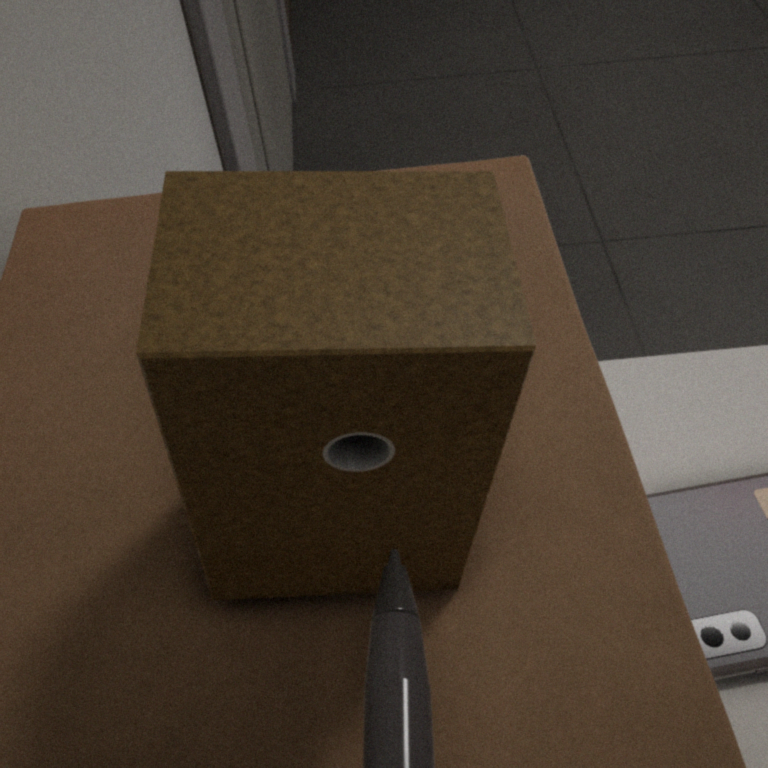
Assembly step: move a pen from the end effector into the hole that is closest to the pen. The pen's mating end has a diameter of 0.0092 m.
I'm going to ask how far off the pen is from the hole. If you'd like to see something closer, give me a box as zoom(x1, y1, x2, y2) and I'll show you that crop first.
zoom(150, 388, 530, 768)
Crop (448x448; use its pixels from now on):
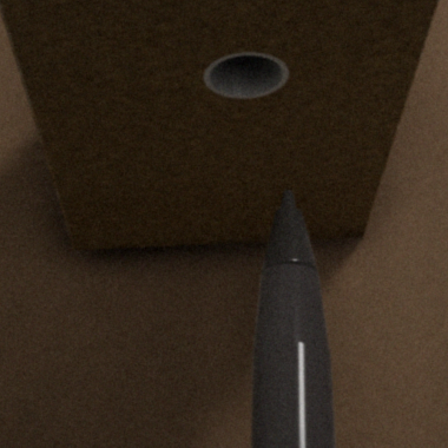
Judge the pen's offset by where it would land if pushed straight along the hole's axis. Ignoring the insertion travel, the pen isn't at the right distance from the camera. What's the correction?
Bring it closer to the camera.
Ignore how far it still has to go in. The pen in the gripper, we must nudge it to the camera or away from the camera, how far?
To the camera, 3.3 mm.
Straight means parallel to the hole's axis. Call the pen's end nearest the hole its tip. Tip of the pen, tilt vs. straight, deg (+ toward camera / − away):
-5°
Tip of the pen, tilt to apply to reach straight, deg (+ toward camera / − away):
5°
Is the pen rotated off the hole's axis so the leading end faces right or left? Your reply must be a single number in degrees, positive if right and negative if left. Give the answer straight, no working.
3
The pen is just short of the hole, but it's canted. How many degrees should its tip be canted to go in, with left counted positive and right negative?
+3°
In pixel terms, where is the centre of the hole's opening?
[246, 76]
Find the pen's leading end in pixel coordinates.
[287, 189]
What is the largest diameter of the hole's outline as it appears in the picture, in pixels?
74
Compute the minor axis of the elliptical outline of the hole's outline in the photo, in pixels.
40
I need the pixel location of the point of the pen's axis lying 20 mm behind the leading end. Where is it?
[291, 340]
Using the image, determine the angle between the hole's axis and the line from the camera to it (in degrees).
58
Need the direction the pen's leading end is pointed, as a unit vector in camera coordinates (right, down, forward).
[-0.01, -0.74, 0.67]
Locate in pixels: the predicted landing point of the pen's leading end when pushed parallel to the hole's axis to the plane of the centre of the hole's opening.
[279, 86]
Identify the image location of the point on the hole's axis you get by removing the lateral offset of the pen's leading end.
[252, 181]
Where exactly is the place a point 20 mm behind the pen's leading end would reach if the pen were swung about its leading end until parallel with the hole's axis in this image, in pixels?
[300, 344]
